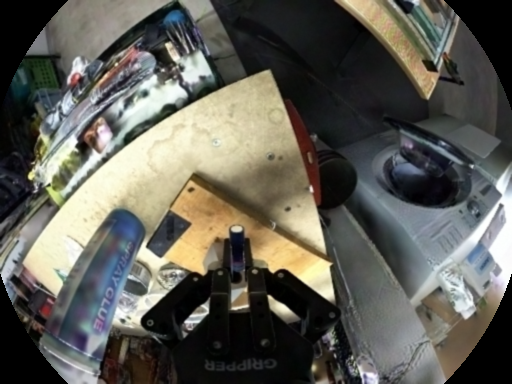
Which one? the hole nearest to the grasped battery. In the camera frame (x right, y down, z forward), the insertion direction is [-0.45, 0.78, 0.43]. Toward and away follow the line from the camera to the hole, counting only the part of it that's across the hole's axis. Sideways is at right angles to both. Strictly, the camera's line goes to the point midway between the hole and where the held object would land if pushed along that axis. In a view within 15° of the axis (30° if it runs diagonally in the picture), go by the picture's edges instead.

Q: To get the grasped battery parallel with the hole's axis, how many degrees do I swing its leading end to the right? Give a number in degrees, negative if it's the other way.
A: -25

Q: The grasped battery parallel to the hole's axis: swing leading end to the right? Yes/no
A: No

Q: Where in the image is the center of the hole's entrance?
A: (233,275)

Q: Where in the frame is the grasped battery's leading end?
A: (238,267)

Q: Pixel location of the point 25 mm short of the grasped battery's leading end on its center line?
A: (237,250)

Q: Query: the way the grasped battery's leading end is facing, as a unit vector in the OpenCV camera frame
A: [-0.02, 0.92, 0.40]

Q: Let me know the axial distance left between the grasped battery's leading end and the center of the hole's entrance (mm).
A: 17.2

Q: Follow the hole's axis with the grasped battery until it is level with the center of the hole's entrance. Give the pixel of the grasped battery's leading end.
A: (232,276)

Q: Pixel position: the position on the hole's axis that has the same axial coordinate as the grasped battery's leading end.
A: (239,267)

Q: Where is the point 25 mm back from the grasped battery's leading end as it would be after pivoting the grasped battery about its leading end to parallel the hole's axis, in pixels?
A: (248,253)
